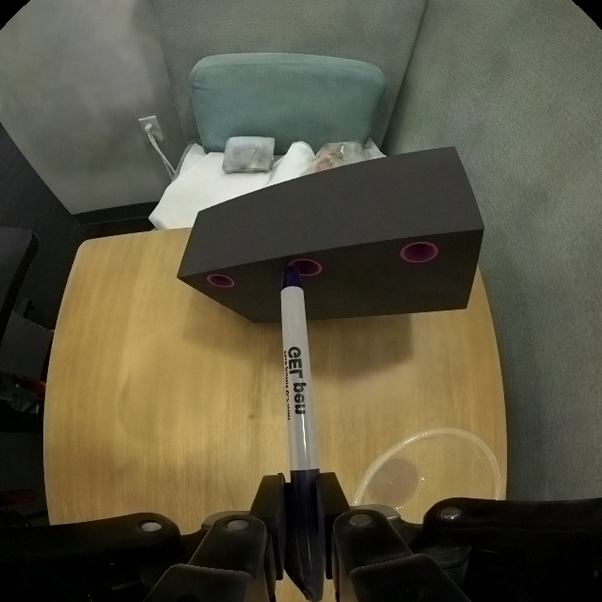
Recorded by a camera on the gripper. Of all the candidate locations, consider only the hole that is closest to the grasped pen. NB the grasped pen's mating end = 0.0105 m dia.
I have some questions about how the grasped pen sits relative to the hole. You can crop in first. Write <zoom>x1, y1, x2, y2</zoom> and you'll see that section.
<zoom>240, 250, 340, 350</zoom>
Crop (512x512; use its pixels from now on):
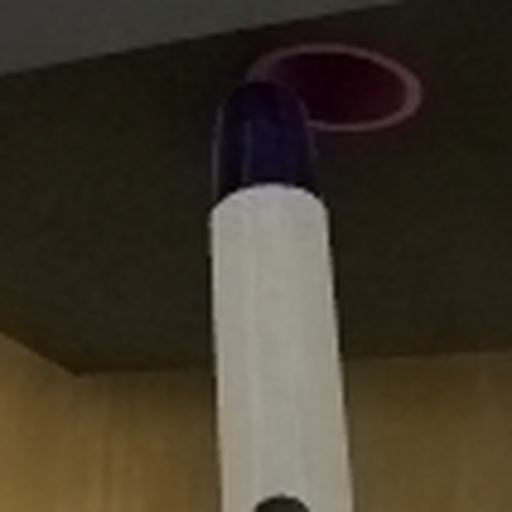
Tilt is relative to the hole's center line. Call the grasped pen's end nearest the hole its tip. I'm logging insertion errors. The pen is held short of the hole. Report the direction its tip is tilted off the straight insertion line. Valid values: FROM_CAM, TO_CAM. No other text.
FROM_CAM
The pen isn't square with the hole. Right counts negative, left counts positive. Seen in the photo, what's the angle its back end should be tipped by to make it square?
8°
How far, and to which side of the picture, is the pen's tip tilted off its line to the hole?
8° to the left
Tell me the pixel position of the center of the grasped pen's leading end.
(260, 94)
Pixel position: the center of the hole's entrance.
(333, 89)
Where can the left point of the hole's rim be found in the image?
(259, 81)
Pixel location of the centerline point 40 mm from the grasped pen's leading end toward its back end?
(283, 480)
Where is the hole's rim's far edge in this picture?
(328, 123)
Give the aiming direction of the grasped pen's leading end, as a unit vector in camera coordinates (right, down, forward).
[-0.07, -0.84, 0.54]
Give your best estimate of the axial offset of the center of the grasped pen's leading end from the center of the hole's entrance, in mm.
1.8 mm
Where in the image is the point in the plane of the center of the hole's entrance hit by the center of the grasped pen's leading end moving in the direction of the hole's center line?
(262, 78)
